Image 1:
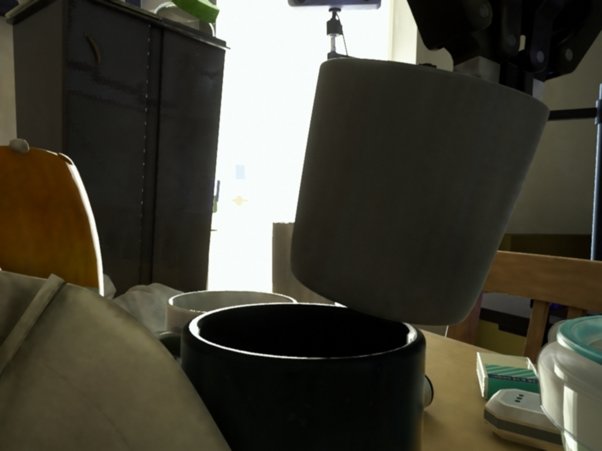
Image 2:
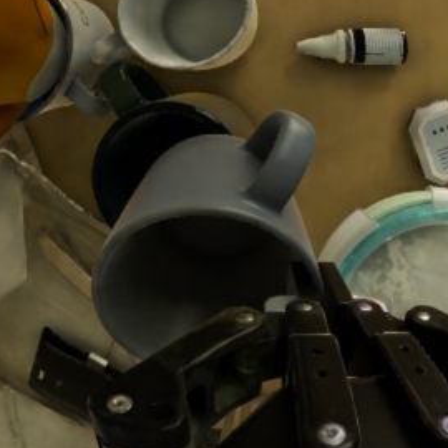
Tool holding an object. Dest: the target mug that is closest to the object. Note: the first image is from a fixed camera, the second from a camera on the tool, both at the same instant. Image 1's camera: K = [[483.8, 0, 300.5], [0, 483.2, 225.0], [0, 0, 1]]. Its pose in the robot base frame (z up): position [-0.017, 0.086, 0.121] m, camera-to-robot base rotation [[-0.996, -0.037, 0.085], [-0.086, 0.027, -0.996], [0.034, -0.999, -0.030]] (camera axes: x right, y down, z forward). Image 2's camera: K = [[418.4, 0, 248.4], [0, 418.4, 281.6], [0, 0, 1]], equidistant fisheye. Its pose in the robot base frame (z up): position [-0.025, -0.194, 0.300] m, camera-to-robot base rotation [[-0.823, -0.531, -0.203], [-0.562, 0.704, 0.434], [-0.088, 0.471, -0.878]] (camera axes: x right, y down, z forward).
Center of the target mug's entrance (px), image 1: (303, 324)
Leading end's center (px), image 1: (376, 289)
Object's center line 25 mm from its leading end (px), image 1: (391, 232)
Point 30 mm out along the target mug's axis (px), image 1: (306, 250)
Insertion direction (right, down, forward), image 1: [-0.03, 1.00, 0.03]
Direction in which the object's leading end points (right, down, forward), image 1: [-0.23, 0.96, 0.17]
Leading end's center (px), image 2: (216, 199)
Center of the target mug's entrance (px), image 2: (164, 184)
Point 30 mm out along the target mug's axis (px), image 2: (148, 199)
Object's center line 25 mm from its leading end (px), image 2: (214, 224)
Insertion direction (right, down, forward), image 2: [0.09, -0.47, 0.88]
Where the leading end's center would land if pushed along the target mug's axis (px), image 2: (220, 192)
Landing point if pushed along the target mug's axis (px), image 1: (375, 320)
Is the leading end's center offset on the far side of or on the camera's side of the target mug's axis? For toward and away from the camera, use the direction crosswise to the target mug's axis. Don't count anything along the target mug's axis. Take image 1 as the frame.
Far side
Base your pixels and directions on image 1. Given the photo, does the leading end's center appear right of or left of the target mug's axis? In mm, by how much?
29.2 mm right
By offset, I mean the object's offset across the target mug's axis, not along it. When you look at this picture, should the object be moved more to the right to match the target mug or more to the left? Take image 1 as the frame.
left
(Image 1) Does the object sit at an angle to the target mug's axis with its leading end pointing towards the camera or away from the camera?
Away
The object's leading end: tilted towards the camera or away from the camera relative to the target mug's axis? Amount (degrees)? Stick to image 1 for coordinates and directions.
7.3° away
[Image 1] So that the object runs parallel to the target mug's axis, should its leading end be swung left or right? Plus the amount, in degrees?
11.8° right
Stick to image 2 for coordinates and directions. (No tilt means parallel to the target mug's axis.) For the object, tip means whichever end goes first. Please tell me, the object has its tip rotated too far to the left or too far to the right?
Too far to the left.
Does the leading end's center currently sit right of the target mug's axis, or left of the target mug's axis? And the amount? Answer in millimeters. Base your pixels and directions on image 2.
32.3 mm right
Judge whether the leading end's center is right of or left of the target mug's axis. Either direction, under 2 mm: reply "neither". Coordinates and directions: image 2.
Right
